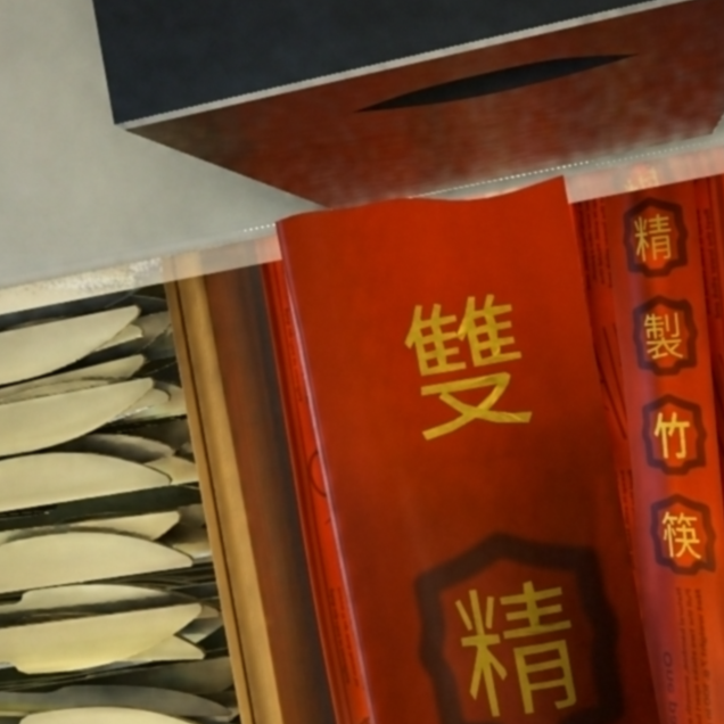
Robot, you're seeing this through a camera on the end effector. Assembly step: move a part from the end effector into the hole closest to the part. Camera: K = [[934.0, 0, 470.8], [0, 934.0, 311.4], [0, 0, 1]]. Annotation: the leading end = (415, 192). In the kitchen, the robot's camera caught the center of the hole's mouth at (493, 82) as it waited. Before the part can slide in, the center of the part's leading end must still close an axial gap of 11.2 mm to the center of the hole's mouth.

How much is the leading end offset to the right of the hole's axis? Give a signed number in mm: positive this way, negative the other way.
-9

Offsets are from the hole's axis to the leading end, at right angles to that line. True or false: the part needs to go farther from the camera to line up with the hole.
True

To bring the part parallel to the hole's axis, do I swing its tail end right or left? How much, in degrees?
0 deg

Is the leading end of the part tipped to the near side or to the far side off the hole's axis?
near side

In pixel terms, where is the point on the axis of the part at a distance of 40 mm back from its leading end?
(492, 615)

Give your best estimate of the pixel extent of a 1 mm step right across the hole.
9.8

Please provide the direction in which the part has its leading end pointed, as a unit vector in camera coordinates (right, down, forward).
[-0.18, -0.98, -0.05]

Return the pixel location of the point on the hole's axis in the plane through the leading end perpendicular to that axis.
(514, 190)

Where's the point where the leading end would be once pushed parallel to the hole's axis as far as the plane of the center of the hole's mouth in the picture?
(393, 72)

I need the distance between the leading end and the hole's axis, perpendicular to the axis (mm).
14 mm

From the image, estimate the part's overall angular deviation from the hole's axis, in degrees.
4 deg
